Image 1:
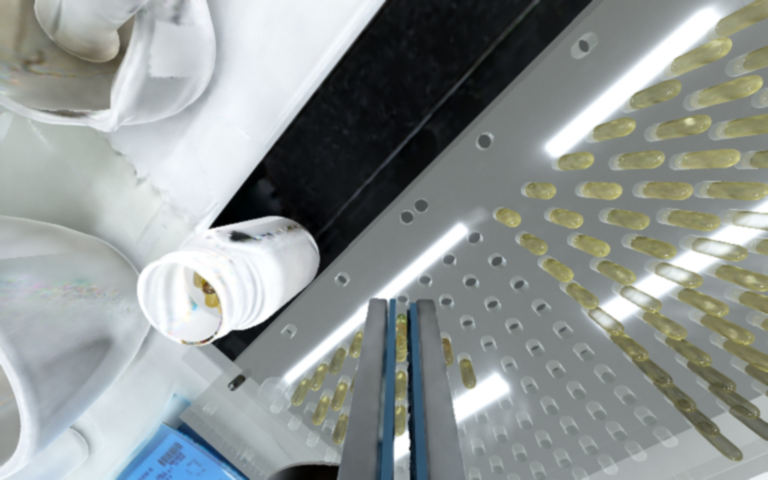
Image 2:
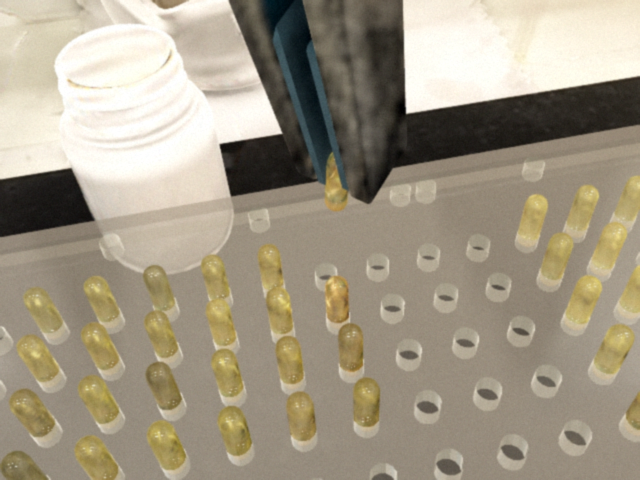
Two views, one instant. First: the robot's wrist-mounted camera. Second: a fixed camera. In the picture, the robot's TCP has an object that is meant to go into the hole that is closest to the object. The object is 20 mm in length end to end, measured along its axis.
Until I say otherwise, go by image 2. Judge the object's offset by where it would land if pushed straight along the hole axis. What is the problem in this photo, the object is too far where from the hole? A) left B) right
B
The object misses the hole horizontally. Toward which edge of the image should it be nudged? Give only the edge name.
left
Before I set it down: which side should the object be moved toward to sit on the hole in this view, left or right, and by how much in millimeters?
Left, 4 millimeters
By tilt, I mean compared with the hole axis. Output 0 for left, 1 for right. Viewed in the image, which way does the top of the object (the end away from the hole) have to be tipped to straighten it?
0
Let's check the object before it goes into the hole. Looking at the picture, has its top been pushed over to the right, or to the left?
Right
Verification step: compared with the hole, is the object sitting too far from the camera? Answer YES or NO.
YES
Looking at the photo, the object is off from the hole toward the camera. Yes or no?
No
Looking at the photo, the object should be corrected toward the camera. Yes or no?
Yes
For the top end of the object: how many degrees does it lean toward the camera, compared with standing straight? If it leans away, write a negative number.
+3°
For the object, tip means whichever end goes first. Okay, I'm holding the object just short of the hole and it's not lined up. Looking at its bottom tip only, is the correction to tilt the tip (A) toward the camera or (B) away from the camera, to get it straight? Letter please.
A
